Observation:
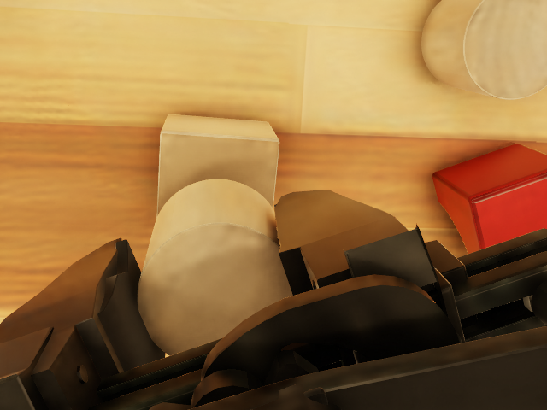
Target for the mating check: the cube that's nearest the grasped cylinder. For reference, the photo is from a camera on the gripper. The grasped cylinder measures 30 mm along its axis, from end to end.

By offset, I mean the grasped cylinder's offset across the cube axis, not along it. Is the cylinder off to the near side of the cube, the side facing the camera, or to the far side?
far
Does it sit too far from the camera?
Yes.
